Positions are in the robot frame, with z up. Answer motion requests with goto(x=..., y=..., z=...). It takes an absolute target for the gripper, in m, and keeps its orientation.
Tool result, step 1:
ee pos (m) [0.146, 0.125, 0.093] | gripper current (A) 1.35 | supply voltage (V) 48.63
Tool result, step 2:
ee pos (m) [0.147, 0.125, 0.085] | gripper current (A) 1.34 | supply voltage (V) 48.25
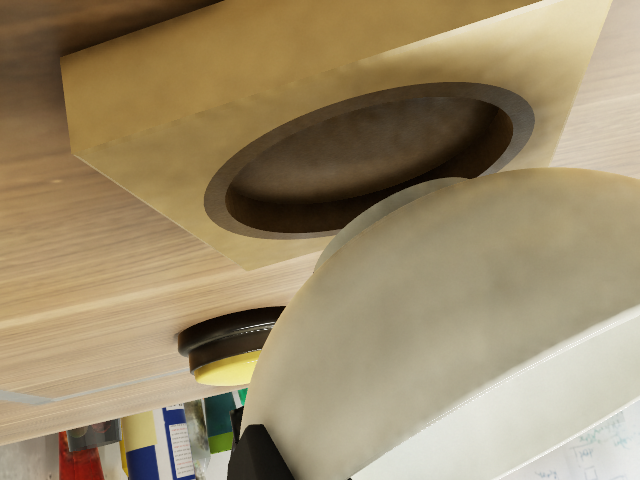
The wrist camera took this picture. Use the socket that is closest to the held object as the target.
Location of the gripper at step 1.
[0.146, 0.125, 0.093]
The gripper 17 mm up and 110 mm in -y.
goto(x=0.147, y=0.015, z=0.102)
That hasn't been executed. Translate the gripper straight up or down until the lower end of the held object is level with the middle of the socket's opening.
goto(x=0.147, y=0.125, z=0.070)
